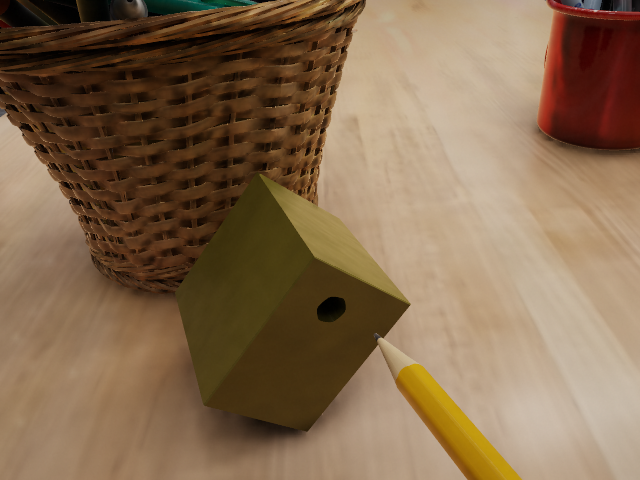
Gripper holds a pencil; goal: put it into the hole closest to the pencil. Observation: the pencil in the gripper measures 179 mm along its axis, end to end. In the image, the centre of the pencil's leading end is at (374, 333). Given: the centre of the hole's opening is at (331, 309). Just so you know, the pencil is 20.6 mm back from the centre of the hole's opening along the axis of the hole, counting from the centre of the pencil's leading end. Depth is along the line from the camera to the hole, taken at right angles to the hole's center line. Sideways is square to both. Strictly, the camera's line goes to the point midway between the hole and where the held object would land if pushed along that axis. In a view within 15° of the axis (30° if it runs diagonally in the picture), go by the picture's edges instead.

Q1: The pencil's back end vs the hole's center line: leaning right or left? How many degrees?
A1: 3° right
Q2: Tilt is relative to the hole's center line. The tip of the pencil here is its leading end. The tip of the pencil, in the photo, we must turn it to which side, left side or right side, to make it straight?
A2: right
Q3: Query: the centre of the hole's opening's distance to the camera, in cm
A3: 15.8 cm
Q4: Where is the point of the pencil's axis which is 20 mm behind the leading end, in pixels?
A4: (414, 382)
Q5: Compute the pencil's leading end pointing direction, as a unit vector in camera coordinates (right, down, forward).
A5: [-0.35, -0.39, 0.85]
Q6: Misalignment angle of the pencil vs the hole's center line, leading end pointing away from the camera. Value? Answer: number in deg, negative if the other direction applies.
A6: 5
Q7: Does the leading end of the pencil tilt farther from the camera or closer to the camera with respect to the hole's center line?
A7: farther
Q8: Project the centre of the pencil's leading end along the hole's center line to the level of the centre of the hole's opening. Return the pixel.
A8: (342, 288)
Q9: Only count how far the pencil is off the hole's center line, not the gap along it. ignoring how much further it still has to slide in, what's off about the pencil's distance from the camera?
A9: it's too close
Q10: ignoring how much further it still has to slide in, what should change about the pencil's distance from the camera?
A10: make it farther
